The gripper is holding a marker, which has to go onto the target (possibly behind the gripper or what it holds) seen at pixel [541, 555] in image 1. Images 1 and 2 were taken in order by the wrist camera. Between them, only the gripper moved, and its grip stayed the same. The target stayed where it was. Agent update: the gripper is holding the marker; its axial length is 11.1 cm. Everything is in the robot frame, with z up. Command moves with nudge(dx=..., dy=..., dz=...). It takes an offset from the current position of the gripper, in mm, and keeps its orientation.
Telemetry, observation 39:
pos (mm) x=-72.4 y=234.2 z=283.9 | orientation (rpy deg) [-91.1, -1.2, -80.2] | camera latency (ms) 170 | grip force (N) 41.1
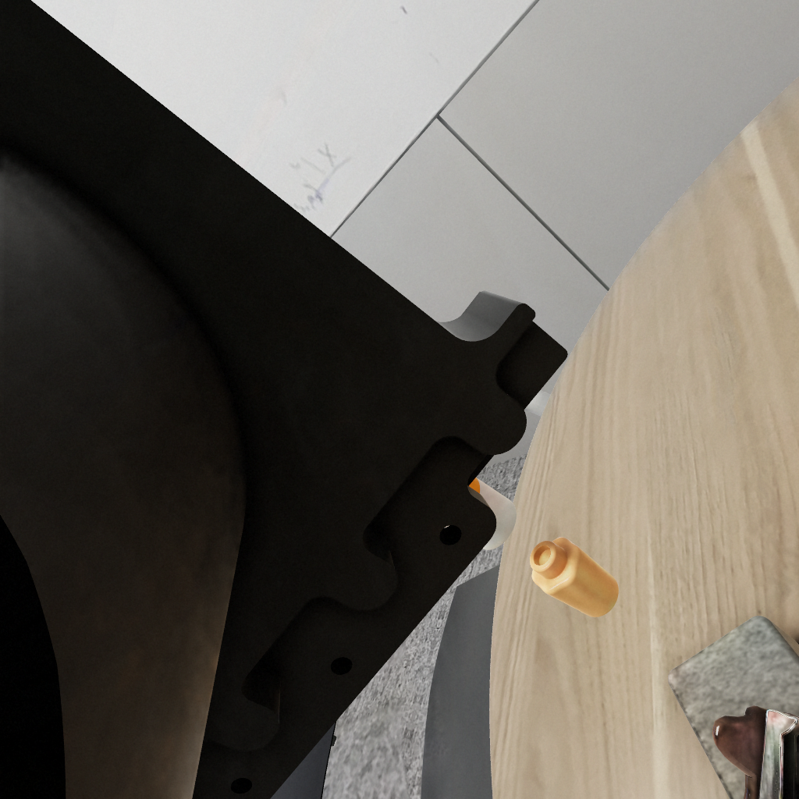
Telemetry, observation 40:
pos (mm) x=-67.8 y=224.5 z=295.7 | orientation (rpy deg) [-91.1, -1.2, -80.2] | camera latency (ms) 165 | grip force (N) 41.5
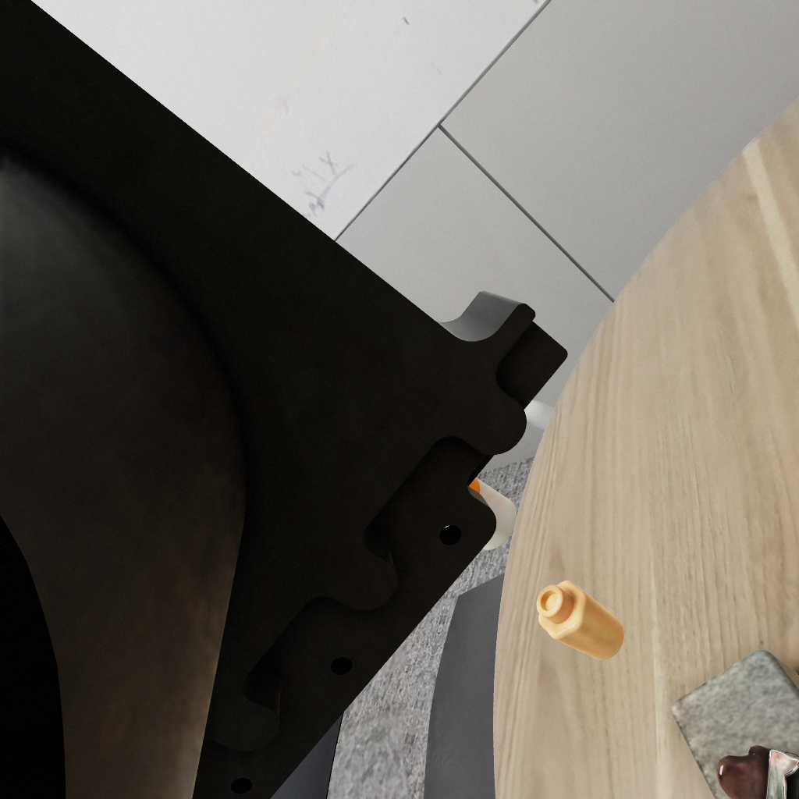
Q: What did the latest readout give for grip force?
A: 41.5 N
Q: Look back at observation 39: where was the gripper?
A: x=-72.4 y=234.2 z=283.9
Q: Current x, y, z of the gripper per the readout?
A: x=-67.8 y=224.5 z=295.7
